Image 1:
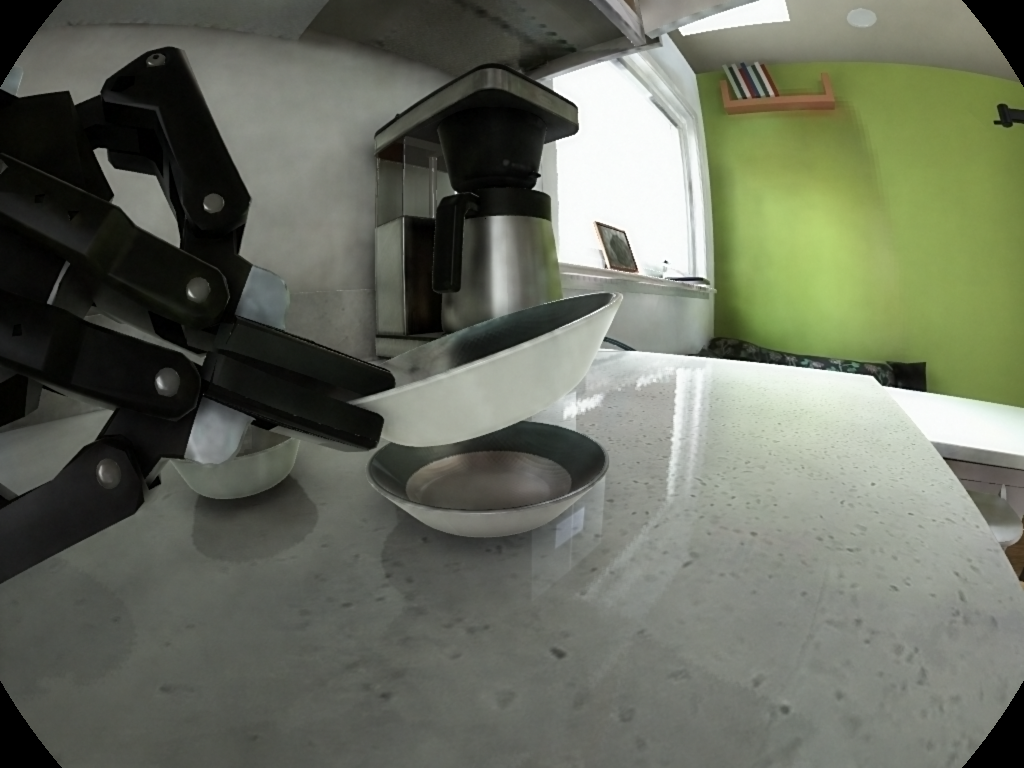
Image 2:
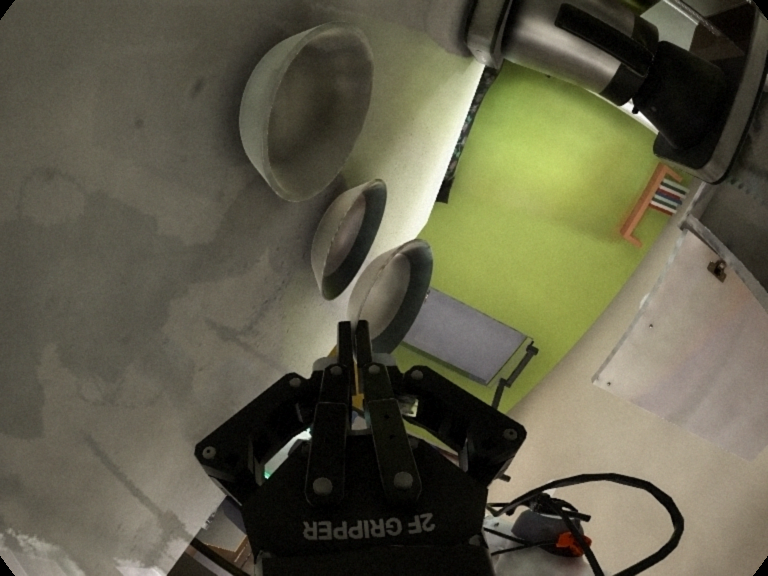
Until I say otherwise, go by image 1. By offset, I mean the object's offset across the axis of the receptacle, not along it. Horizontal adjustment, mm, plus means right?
-1.5 mm

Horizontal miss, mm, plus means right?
1.5 mm

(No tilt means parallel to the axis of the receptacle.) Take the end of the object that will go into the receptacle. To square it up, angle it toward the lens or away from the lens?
Toward the lens

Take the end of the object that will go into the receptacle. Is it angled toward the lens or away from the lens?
Away from the lens

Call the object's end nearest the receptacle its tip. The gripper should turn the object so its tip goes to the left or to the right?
So the tip goes to the left.

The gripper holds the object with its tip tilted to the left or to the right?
The tip is tilted to the right.

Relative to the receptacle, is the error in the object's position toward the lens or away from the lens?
Toward the lens

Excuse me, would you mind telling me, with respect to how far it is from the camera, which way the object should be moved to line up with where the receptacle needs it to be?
Farther from the camera
